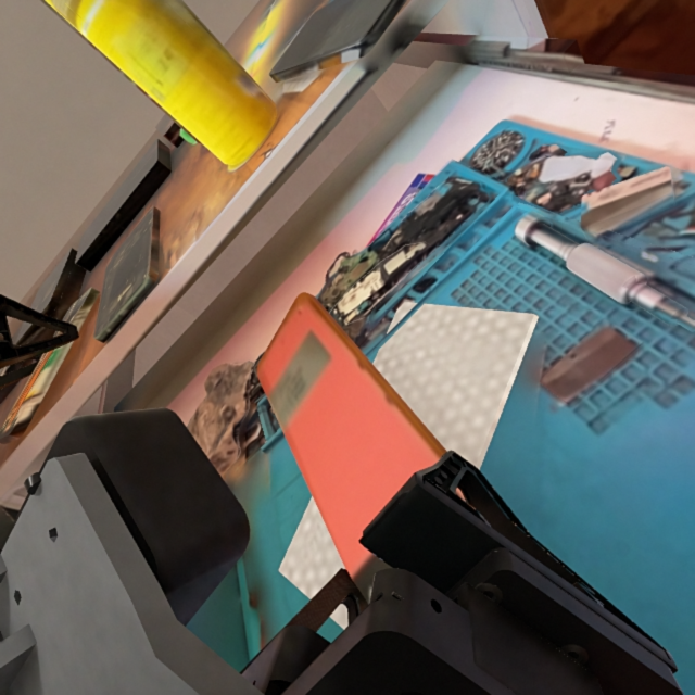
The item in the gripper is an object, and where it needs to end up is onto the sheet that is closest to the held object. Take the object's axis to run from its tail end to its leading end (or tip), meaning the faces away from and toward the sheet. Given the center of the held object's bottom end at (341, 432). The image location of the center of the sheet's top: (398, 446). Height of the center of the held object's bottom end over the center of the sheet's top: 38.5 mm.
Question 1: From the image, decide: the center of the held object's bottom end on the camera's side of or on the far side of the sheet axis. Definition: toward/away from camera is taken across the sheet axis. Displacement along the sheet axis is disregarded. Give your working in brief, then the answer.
Leading end at (341, 432), sheet at (398, 446)
Gap along the axis ≈ 38.5 mm
Pushed straight on, it lands at (386, 457)
Its miss has a component of 5.1 px away from the camera
Scale that way ≈ 1.44 px/mm
Offset = 5.1 / 1.44 = 3.5 mm
So: far side

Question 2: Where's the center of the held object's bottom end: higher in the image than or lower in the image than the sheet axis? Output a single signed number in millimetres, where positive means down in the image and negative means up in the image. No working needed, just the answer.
+8.0

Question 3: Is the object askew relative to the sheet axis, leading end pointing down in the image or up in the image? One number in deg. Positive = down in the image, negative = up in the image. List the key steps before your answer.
Leading end at (341, 432)
10 mm back along its center line: (327, 430)
If it were straight, that would be at (328, 425)
The difference has a component of 5.7 px down in the image
At about 2.13 px/mm, that's 5.7 / 2.13 = 2.7 mm
Its tail end leans asin(2.7 / 10) = 16° that way, so its leading end points up in the image
So: -16

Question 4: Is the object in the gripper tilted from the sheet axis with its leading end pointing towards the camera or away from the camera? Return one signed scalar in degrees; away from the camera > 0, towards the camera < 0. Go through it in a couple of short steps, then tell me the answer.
Leading end at (341, 432)
10 mm back along its center line: (327, 430)
If it were straight, that would be at (328, 425)
The difference has a component of 1.1 px towards the camera
At about 1.39 px/mm, that's 1.1 / 1.39 = 0.8 mm
Its tail end leans asin(0.8 / 10) = 5° that way, so its leading end points away from the camera
So: +5

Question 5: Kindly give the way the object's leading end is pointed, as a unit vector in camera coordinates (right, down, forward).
[0.69, 0.21, 0.69]

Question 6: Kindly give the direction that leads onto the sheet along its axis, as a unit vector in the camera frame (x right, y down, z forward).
[0.63, 0.47, 0.62]
